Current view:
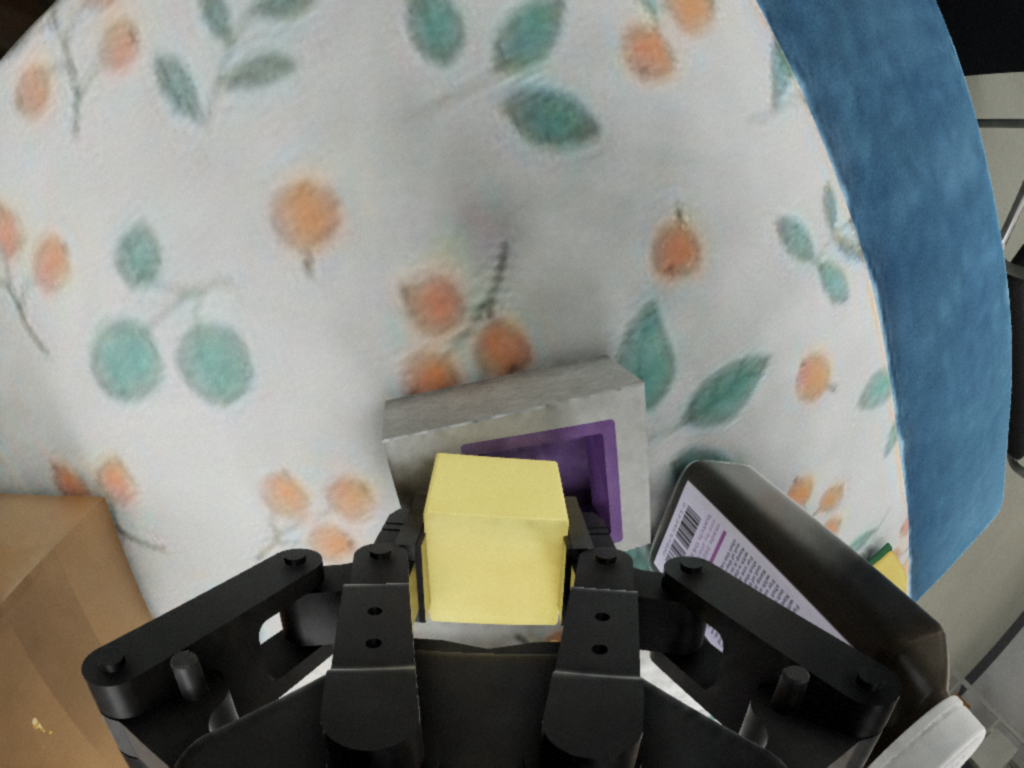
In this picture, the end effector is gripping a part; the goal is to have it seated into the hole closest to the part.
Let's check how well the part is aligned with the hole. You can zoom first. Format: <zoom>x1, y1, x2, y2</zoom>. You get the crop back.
<zoom>230, 250, 720, 740</zoom>
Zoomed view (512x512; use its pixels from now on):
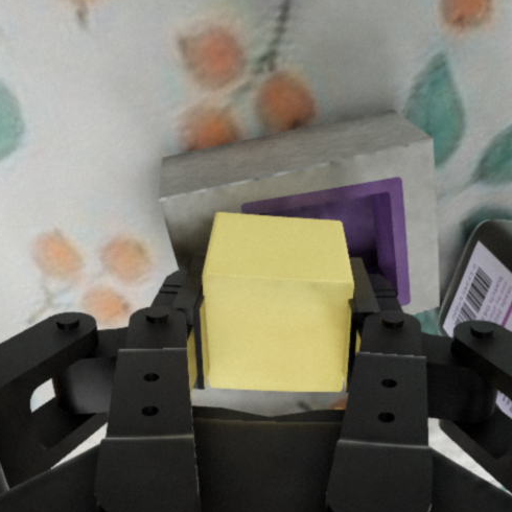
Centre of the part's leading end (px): (278, 270)
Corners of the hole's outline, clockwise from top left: (257, 215), (389, 185), (398, 296), (281, 326)
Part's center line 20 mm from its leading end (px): (277, 308)
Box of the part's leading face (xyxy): [215, 210, 343, 322]
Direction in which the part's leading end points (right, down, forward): [-0.01, -0.29, 0.96]
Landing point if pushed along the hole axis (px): (276, 263)

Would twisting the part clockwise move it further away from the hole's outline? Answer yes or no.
Yes

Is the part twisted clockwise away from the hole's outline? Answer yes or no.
Yes

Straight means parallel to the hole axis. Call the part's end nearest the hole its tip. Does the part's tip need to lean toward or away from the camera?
It needs to lean toward the camera.

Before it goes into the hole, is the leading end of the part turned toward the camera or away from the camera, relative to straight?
away

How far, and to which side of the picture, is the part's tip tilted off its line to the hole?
9.7° to the right

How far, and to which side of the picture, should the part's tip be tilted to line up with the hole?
9.7° to the left

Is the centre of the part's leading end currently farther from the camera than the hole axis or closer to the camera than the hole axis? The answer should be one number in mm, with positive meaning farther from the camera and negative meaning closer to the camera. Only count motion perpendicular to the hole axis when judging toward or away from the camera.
-6.9

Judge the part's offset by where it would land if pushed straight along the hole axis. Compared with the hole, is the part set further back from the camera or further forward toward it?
Further forward

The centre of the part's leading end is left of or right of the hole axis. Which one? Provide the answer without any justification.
Left
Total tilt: 11.0°
